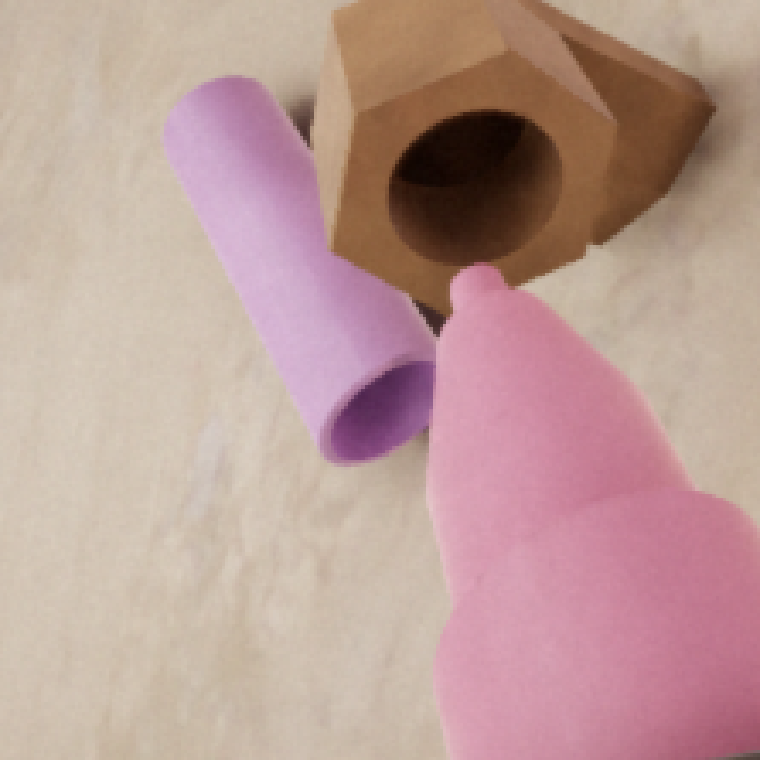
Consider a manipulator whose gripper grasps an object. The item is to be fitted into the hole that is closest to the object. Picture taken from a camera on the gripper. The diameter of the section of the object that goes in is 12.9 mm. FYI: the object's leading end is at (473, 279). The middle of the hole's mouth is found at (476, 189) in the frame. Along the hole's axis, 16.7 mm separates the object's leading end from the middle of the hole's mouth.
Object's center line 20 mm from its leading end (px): (549, 474)
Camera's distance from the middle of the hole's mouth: 11.0 cm
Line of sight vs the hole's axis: 35 degrees
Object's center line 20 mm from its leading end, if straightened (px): (538, 473)
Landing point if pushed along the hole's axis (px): (436, 168)

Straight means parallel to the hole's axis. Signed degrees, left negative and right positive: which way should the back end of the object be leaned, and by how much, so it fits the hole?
-2°

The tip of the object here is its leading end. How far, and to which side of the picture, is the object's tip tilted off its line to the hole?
2° to the left

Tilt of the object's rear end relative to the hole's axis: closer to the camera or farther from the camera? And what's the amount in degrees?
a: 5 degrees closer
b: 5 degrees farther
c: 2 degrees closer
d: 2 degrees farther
d

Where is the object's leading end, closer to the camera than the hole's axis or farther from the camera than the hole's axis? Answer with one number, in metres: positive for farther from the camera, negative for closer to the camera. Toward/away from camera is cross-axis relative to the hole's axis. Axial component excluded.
-0.0039

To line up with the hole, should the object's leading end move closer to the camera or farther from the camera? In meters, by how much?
0.0039 m farther

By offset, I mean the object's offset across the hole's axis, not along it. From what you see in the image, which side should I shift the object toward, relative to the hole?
The right

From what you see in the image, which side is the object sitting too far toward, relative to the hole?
The left
